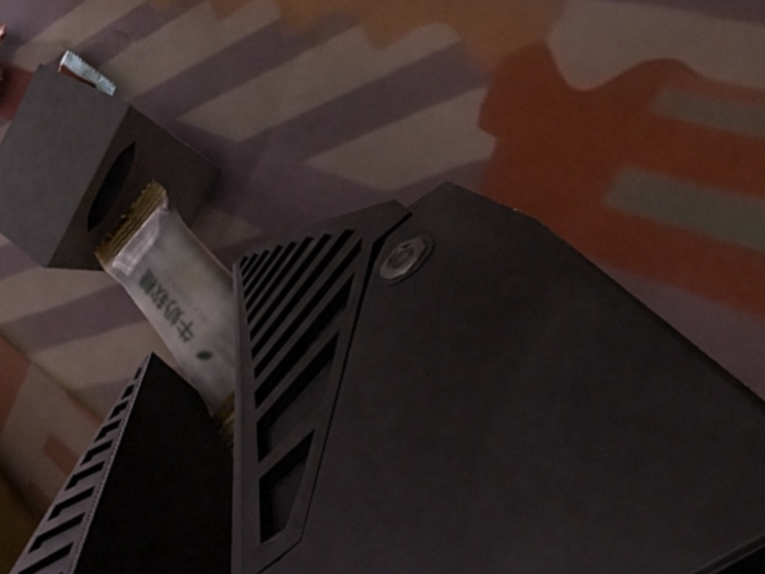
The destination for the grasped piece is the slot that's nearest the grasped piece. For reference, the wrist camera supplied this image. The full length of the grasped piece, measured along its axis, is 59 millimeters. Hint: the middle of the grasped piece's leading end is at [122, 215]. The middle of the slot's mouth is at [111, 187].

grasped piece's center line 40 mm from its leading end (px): [225, 340]

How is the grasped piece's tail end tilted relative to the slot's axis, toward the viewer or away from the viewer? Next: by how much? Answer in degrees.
toward, 4.8 deg

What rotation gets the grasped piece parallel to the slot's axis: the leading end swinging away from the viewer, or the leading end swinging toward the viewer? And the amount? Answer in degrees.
toward, 4.8 deg

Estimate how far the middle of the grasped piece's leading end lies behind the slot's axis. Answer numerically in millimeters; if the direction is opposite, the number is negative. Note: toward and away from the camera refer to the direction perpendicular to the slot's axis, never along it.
4.7
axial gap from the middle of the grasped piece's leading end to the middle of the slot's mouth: 4.1 mm
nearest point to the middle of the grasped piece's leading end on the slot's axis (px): [123, 194]
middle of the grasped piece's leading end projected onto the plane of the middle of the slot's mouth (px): [110, 208]

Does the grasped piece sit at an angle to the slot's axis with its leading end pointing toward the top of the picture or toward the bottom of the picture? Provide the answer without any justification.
up

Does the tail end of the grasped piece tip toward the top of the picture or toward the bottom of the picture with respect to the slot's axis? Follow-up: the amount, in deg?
down, 14.8 deg
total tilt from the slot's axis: 15.6 deg
